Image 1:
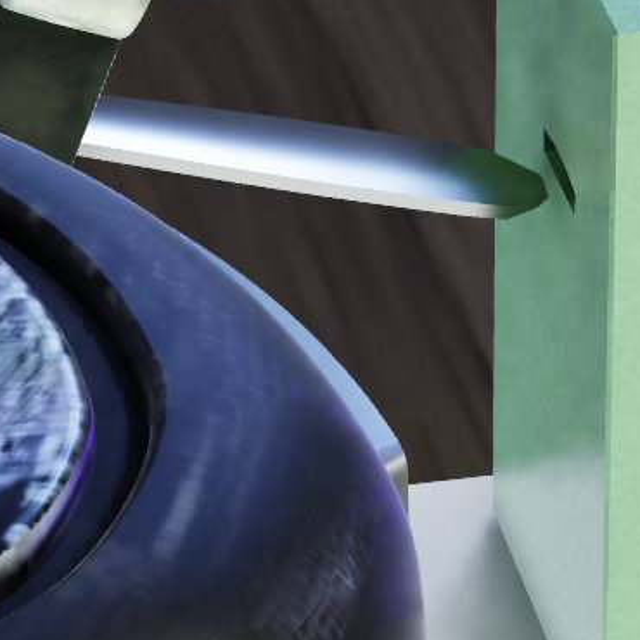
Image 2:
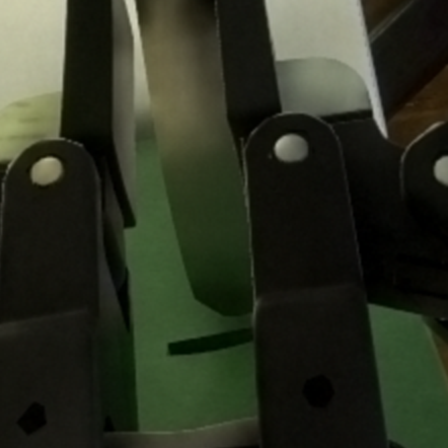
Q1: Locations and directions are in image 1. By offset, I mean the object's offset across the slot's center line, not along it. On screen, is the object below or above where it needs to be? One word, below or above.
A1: below
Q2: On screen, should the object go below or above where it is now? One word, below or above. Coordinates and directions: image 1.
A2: above
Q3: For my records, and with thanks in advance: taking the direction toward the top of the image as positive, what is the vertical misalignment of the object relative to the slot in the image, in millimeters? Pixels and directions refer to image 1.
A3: -2.5 mm
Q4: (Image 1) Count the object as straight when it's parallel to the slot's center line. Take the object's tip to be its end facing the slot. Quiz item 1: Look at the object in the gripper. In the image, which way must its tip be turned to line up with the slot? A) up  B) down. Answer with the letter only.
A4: A
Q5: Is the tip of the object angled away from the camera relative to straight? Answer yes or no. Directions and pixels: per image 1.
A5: yes
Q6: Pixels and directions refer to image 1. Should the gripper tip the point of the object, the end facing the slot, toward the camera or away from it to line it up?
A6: Toward the camera
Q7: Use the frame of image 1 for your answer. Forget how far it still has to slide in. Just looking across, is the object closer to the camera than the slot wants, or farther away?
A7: farther away
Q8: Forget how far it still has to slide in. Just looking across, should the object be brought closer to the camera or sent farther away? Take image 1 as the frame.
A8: closer
